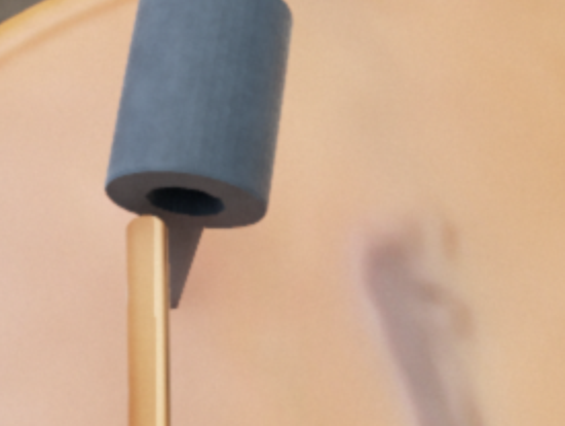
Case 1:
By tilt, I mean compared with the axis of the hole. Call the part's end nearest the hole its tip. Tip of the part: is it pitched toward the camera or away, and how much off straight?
Away, 11°
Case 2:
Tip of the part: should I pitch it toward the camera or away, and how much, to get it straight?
Toward, 11°
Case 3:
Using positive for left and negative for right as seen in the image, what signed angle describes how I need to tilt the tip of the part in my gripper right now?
-8°
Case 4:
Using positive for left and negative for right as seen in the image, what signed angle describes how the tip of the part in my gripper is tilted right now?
8°
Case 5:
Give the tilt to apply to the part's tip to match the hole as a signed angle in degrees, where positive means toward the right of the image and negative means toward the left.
+8°
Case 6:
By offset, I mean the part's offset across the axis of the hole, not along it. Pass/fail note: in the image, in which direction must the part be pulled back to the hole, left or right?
Right
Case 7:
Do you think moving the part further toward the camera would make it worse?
No
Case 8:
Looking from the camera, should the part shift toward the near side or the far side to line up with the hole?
Near side
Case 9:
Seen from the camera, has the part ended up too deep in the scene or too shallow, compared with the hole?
Too deep
